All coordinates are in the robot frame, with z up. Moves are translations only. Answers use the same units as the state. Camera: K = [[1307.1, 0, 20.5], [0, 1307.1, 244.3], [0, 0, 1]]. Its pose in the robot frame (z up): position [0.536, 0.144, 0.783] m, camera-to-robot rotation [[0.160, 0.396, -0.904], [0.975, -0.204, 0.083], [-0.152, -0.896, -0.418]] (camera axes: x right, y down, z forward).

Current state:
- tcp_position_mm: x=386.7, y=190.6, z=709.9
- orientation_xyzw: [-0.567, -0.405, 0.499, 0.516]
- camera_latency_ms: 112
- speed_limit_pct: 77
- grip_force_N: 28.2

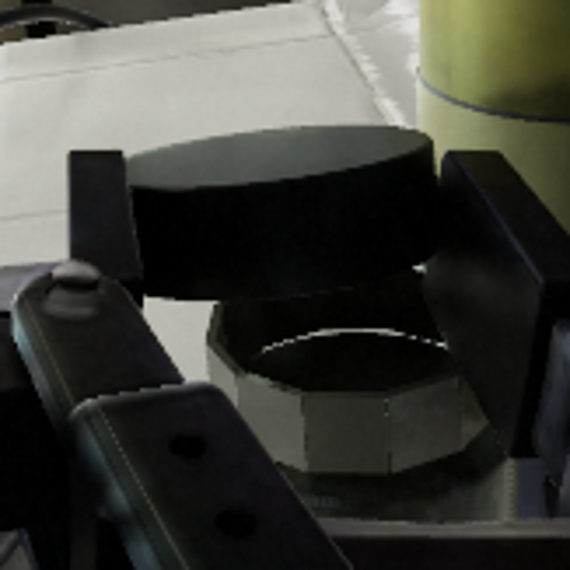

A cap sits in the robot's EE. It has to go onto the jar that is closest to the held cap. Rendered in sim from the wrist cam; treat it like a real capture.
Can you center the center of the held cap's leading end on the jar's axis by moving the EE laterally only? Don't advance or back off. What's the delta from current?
x=5.2, y=8.7, z=0.0
